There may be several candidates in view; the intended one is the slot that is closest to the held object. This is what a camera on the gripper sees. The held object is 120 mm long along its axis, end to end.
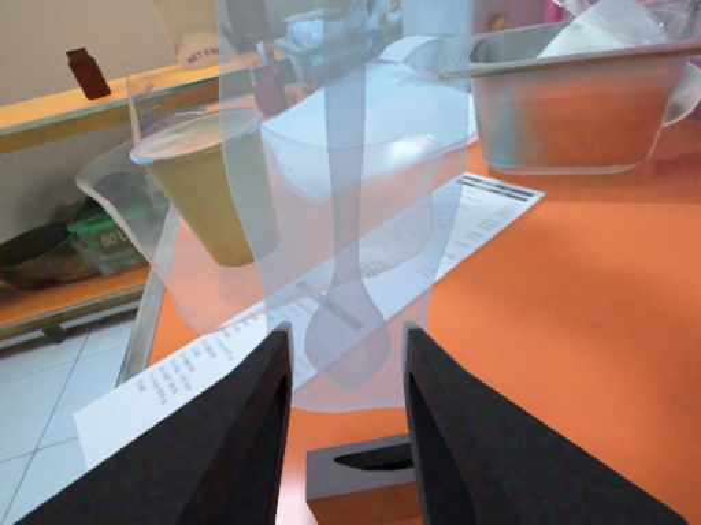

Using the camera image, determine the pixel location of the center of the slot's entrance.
[403, 455]
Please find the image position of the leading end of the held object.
[348, 405]
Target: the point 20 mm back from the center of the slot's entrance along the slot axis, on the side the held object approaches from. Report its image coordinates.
[397, 424]
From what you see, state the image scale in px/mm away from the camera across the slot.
2.8
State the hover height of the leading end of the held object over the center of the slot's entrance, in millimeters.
30.1 mm
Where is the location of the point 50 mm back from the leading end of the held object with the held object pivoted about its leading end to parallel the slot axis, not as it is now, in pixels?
[310, 287]
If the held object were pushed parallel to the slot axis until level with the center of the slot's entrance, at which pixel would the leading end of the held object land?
[363, 454]
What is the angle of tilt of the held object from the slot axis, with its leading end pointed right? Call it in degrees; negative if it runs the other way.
-10.5
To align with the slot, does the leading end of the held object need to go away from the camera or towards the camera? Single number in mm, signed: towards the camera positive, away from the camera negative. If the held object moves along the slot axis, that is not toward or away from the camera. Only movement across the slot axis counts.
4.6
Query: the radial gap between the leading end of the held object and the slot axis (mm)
14.3 mm
